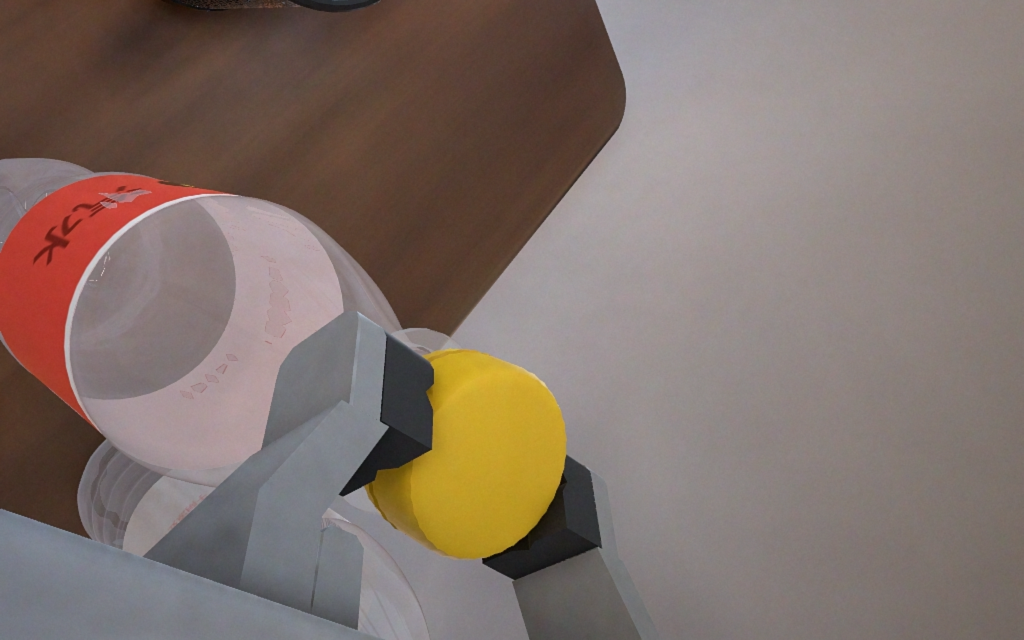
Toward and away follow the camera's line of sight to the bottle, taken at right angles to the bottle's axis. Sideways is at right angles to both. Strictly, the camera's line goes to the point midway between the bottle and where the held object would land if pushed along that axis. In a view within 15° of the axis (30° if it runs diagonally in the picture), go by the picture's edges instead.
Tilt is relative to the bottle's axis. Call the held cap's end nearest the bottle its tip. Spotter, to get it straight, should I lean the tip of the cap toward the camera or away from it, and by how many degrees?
Toward the camera, 10°
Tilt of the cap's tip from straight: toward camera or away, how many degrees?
Away, 10°
